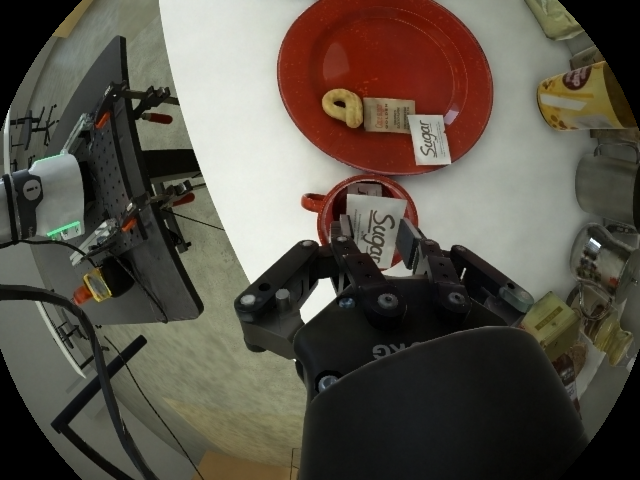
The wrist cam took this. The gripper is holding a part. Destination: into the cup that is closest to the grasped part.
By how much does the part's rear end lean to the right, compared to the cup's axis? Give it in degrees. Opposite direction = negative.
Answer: +2

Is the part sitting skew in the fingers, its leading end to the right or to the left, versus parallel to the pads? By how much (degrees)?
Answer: Unclear from this view: probably between 11° left and 51° right. A closer look or another angle would help.

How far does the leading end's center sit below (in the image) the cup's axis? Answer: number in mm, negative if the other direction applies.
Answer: -1.9

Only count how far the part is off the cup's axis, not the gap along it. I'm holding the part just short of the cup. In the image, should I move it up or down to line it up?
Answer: down

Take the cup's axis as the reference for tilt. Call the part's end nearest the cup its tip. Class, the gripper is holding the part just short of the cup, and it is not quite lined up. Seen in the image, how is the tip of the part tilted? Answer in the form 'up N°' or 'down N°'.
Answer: up 15°

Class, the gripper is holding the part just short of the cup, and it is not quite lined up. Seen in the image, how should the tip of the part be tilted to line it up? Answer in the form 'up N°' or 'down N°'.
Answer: down 15°
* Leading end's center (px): [370, 236]
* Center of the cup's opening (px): [368, 226]
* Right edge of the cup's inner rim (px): [414, 229]
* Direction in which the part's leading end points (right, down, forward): [0.12, -0.55, 0.83]
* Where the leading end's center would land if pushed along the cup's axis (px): [368, 224]
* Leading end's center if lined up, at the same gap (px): [370, 238]
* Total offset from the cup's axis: 1.9 mm
